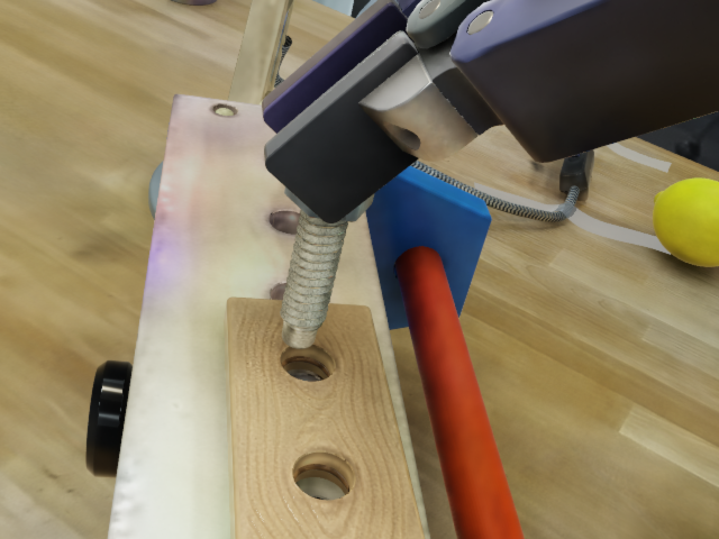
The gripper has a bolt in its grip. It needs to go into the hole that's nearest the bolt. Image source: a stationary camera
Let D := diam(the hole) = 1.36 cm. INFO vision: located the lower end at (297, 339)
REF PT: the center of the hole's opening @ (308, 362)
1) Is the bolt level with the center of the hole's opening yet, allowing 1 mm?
No

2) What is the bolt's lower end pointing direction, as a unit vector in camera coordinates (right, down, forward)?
[-0.20, 0.81, 0.55]

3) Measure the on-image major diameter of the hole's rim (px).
54 px

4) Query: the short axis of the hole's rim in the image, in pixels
35 px

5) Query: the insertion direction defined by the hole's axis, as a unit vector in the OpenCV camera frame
[-0.19, 0.80, 0.57]

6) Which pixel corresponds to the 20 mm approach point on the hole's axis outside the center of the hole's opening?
(321, 300)

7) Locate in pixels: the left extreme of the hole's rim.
(281, 356)

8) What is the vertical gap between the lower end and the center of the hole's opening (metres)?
0.0044 m

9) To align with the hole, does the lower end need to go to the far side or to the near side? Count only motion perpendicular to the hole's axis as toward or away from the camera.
Near side

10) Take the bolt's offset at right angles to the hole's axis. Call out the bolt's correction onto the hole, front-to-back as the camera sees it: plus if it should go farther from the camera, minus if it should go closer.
-2.6 mm

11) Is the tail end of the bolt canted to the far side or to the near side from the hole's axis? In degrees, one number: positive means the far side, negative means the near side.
1

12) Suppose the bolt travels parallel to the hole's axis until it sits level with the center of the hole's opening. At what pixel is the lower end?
(295, 352)

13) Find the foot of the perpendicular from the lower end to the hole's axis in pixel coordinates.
(310, 349)

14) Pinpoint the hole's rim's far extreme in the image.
(311, 344)
